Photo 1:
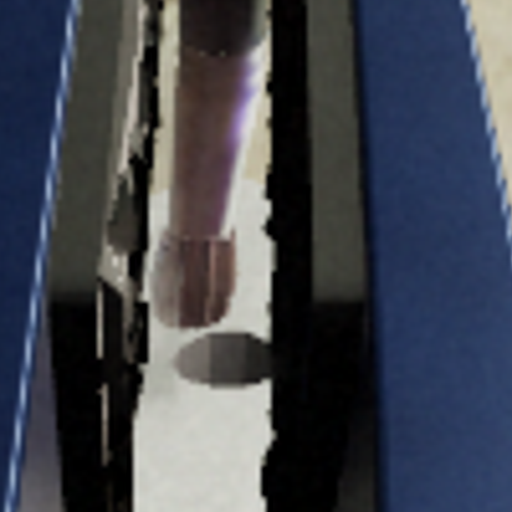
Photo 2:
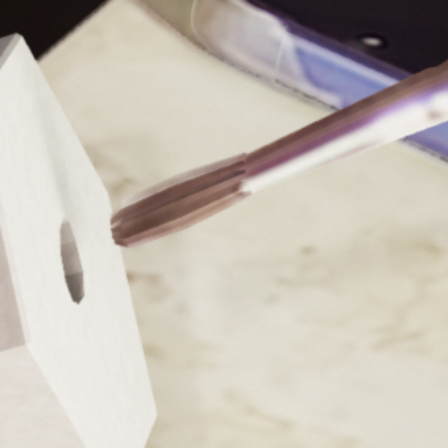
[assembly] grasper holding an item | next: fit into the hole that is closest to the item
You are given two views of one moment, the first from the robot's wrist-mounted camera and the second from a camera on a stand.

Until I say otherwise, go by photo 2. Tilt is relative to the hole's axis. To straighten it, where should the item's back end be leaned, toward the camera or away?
It should be leaned away from the camera.
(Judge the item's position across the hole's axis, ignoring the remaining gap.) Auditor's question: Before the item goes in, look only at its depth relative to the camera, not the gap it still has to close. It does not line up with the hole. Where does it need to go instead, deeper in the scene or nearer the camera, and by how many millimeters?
Nearer the camera, 3.4 mm
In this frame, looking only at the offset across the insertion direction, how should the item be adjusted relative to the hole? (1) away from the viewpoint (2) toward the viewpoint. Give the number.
2
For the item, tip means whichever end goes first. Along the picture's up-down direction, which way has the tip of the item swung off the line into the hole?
Downward
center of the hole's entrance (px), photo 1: [230, 358]
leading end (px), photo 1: [190, 323]
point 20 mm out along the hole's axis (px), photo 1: [237, 223]
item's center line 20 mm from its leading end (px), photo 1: [195, 207]
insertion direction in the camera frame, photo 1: [0.02, 0.74, 0.67]
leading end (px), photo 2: [113, 229]
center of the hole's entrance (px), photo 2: [72, 263]
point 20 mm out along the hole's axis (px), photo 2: [243, 213]
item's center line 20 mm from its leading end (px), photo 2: [274, 162]
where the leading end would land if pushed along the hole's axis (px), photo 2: [73, 241]
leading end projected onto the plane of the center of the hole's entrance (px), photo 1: [189, 353]
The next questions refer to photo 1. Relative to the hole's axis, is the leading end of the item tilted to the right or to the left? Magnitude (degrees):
1° left
